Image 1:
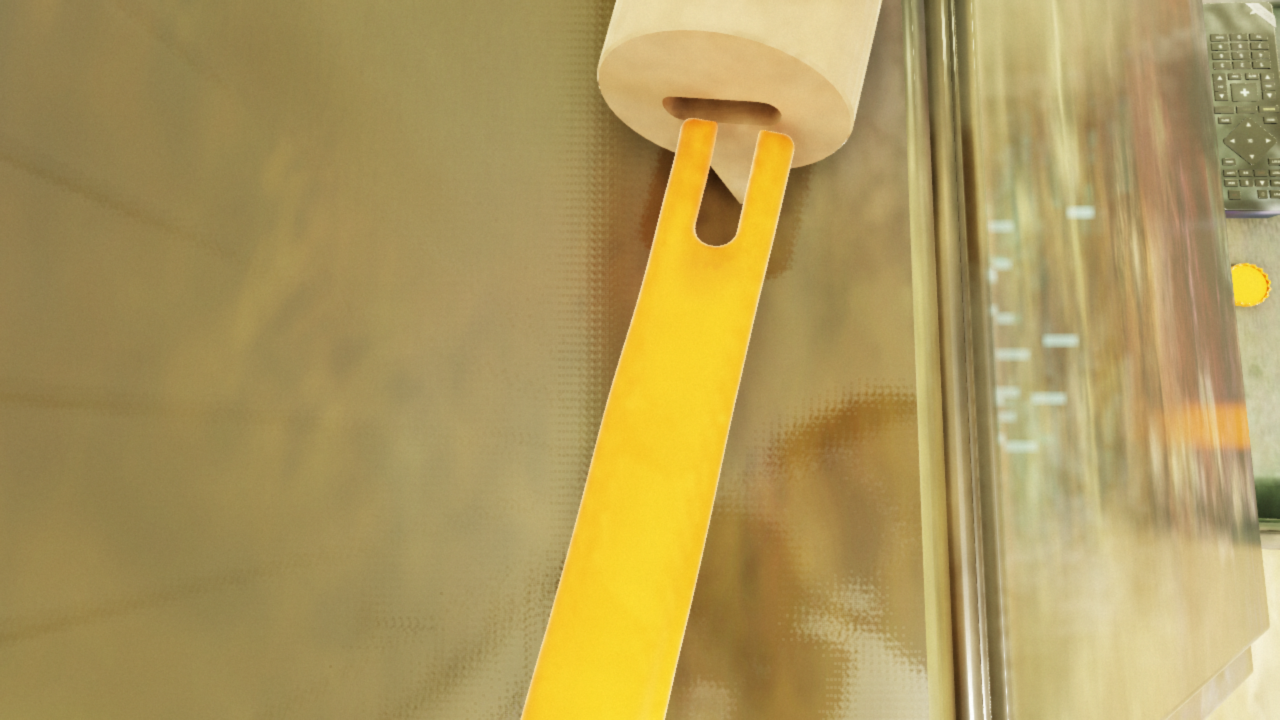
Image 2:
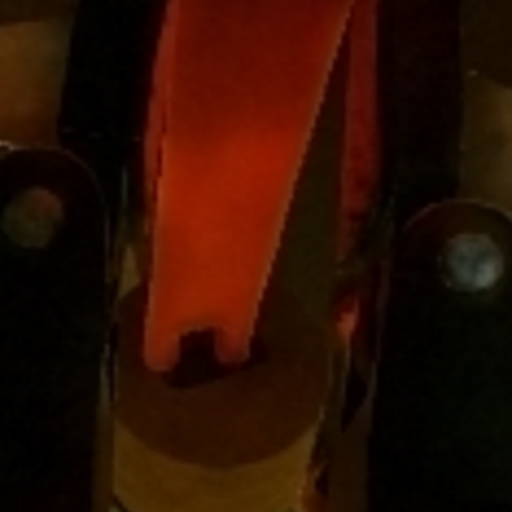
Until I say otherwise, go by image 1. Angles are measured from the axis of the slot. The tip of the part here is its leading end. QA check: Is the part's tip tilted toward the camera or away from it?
The tip is tilted 9° away from the camera.

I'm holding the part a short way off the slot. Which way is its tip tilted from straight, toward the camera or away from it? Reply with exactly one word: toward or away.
away

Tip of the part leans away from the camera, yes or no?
Yes

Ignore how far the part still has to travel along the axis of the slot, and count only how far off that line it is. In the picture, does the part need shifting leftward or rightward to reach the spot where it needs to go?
It needs shifting leftward.

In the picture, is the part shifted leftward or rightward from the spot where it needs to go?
It's shifted rightward.

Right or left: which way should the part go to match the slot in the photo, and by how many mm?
Left, 4 mm

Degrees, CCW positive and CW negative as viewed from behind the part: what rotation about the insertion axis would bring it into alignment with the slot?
14°

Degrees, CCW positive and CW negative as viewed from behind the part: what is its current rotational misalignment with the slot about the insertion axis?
-14°

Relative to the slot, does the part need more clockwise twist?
No.
